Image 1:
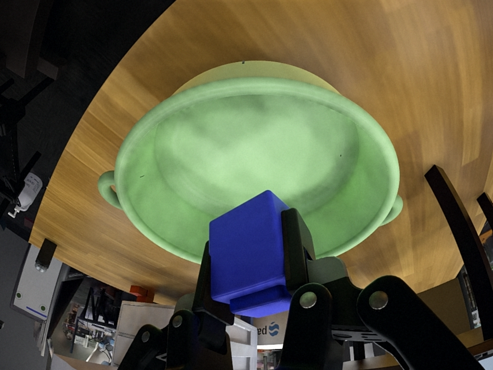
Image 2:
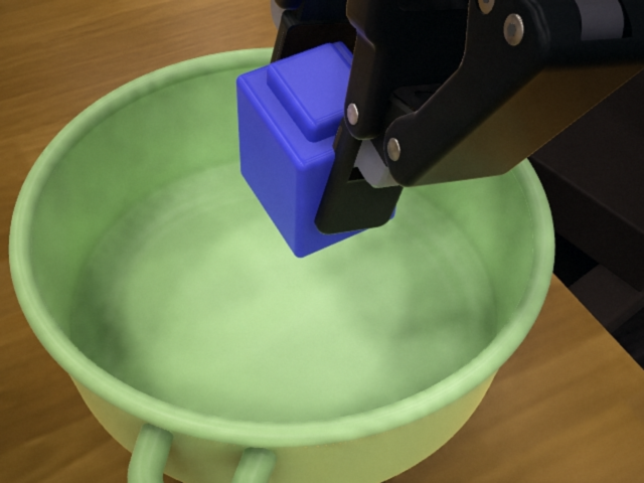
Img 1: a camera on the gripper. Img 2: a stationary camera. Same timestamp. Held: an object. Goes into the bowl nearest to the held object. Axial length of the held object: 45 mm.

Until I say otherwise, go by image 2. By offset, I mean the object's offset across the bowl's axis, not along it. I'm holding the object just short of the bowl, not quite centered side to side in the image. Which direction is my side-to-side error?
Rightward.
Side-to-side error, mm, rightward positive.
9.4 mm
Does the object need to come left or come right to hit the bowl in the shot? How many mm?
Left, 9.4 mm
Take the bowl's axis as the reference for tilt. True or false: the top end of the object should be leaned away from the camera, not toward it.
True
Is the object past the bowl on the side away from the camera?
No
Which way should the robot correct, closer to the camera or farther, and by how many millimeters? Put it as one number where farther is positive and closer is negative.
+1.0 mm
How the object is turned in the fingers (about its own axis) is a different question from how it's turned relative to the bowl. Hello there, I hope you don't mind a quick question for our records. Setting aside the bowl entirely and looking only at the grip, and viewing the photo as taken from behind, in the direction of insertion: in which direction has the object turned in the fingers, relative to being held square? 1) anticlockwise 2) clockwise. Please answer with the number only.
1
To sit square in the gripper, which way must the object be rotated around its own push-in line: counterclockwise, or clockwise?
It must be rotated clockwise, by 7.3 degrees.
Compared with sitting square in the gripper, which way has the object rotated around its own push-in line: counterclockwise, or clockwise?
It has rotated counterclockwise, by 7.3 degrees.
